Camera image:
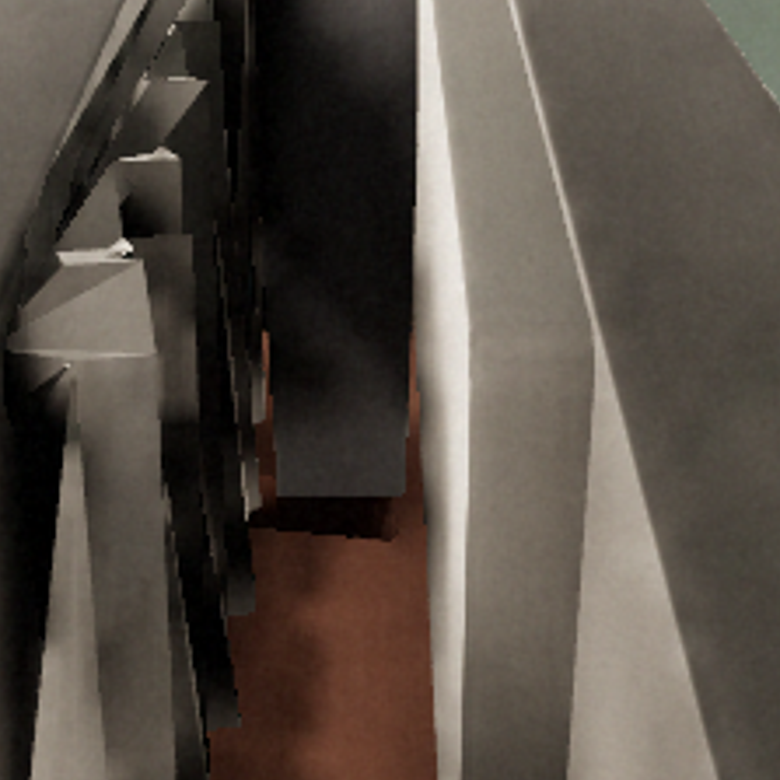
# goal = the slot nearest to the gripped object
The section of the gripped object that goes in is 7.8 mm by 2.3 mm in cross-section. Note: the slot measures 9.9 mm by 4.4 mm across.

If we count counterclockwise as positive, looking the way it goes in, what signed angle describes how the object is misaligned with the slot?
-8°

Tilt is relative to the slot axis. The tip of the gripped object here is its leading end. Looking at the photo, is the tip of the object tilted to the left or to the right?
To the right.

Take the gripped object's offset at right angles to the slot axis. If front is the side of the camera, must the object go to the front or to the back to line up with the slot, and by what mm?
To the front, 1 mm.

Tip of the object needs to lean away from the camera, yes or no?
Yes

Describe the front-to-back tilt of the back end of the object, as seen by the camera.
Leaning away from the camera

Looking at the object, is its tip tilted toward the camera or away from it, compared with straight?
toward

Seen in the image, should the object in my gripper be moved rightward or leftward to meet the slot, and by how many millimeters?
Leftward, 2 mm
